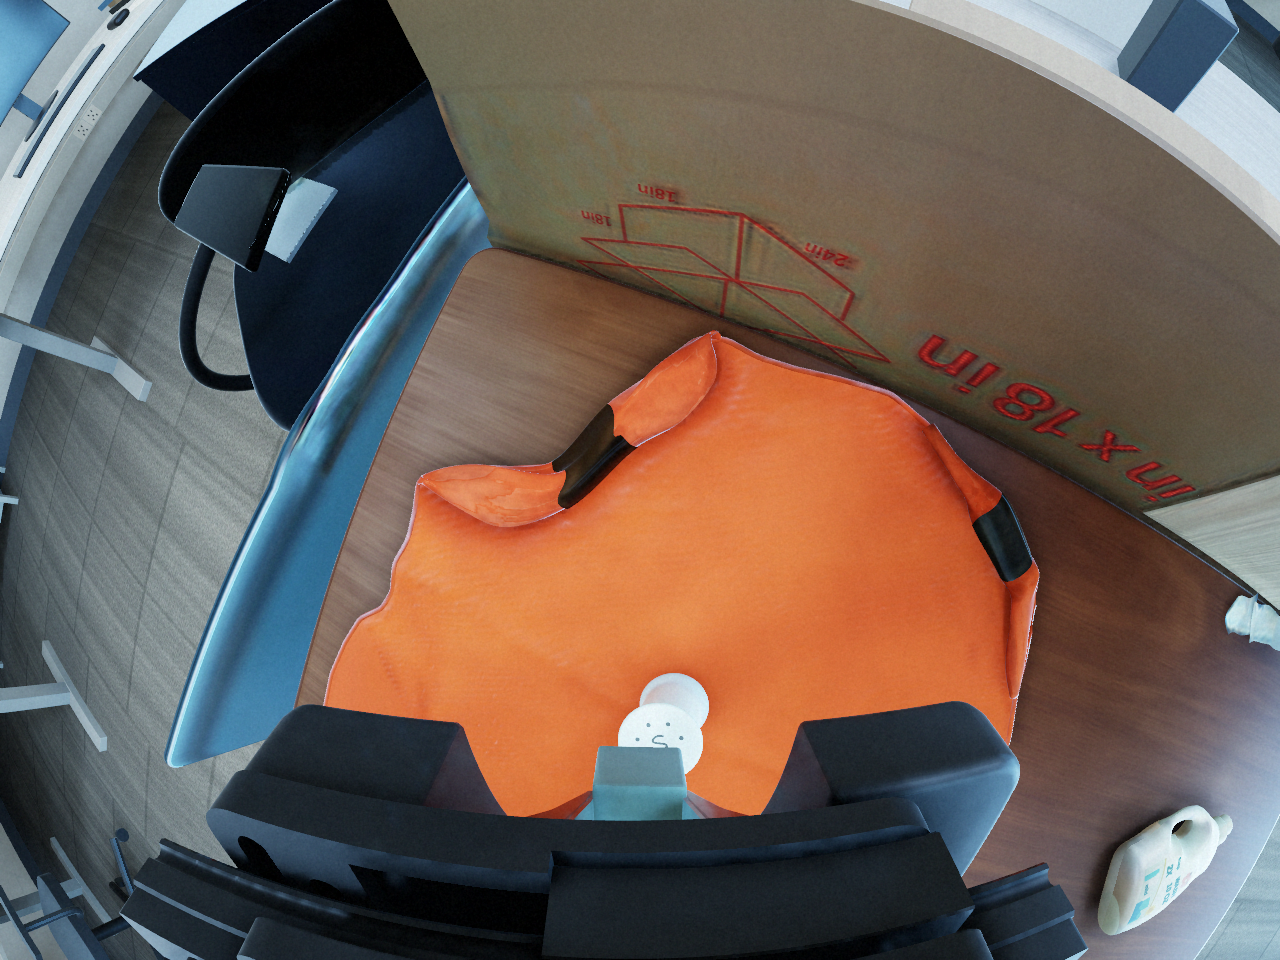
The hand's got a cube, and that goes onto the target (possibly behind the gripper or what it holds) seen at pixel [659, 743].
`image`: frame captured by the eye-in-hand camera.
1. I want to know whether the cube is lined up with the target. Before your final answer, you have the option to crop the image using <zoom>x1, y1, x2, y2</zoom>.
<zoom>560, 670, 780, 890</zoom>
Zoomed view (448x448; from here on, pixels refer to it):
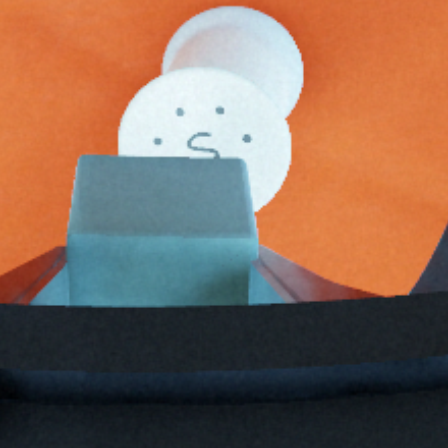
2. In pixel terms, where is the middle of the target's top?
(203, 149)
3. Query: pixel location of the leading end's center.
(160, 220)
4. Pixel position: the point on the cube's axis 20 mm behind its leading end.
(160, 297)
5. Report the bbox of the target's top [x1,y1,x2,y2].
[117, 68, 290, 226]
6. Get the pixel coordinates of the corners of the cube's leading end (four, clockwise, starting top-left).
(77, 150), (247, 154), (238, 284), (77, 280)
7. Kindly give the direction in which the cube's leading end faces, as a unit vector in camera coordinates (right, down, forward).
[0.00, -0.02, 1.00]
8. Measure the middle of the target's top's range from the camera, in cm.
19.6 cm
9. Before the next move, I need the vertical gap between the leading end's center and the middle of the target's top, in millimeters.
28 mm
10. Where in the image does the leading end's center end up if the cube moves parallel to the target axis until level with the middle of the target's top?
(186, 158)
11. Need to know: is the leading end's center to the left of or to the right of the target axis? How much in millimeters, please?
left, 2 mm
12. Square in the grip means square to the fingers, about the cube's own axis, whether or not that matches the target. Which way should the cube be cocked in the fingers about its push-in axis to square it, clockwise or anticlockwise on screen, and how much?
anticlockwise, 2°
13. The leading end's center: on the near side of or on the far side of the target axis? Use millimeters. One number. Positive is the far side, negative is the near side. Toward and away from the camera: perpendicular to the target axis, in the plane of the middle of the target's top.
3
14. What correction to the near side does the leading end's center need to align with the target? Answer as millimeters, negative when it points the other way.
3
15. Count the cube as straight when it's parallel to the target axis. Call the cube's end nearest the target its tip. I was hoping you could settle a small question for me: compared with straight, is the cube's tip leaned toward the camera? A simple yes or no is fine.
Yes
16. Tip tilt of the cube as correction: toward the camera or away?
As correction, the tip should be tilted 5° away from the camera.
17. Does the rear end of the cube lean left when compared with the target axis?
no
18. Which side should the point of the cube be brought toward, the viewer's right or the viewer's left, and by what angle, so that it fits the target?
The viewer's right, 11°
